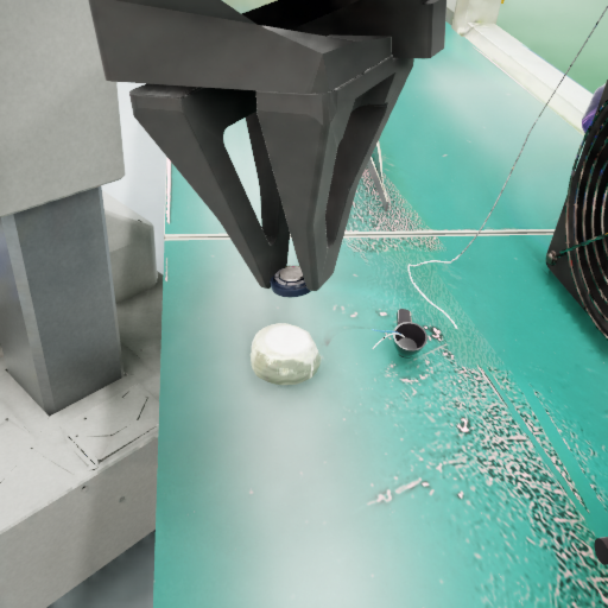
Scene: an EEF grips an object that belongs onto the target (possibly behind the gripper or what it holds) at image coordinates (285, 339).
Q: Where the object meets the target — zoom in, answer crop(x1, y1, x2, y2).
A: crop(200, 260, 350, 410)
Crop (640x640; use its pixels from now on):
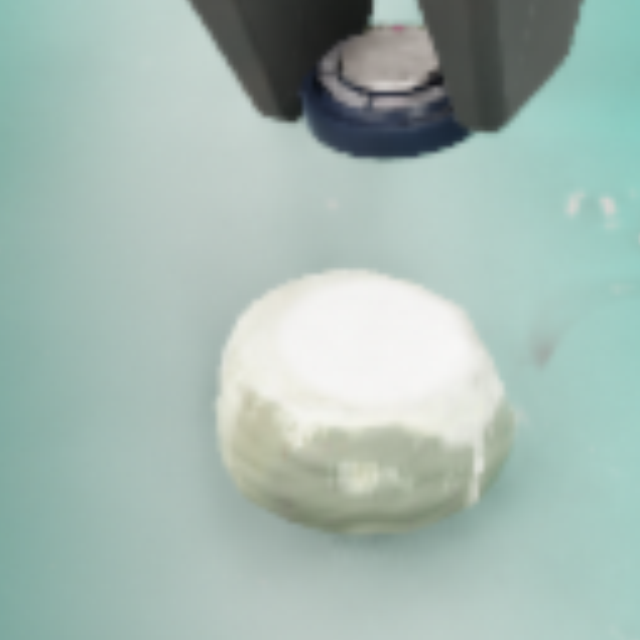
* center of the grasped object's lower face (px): [399, 106]
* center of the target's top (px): [363, 338]
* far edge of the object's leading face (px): [403, 54]
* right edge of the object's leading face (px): [497, 100]
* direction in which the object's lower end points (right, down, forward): [0.08, 0.82, 0.56]
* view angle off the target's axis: 50 deg
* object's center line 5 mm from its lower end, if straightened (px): [403, 55]
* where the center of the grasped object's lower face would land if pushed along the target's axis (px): [377, 379]
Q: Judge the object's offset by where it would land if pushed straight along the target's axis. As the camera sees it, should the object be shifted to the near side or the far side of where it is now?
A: the far side
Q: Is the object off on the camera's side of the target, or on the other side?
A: the camera's side
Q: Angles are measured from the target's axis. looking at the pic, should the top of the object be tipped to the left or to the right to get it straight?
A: right
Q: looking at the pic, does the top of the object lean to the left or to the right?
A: left
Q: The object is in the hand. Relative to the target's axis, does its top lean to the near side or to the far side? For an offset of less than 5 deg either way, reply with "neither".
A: neither
